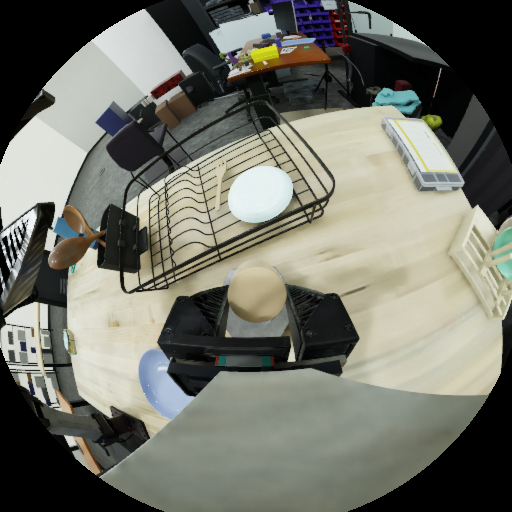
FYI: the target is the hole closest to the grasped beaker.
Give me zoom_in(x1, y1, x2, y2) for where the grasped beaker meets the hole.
zoom_in(150, 180, 320, 350)
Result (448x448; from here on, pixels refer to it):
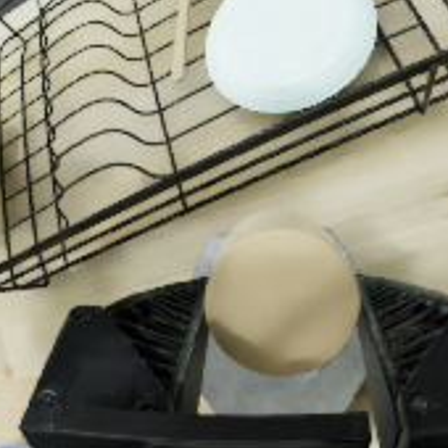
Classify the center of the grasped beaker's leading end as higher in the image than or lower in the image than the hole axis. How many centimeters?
higher, 3.52 cm
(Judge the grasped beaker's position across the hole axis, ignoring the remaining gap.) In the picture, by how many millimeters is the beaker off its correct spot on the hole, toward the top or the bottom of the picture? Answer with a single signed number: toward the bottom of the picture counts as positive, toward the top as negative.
-35.2 mm
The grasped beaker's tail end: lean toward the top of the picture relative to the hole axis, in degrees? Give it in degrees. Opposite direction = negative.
-8
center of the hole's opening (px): (277, 333)
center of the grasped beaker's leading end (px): (278, 268)
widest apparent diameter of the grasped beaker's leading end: 121 px
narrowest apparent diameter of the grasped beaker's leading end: 116 px
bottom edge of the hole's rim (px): (277, 389)
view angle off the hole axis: 13°
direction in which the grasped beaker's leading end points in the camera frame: [-0.03, -0.11, 0.99]
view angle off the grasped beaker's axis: 14°
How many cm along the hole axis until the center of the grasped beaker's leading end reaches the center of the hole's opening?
Can't tell exactly from nearly end-on: probably 0.00 to 2.20 cm. A look from the side would help.
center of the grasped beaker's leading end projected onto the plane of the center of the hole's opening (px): (278, 266)
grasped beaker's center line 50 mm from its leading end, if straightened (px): (280, 282)
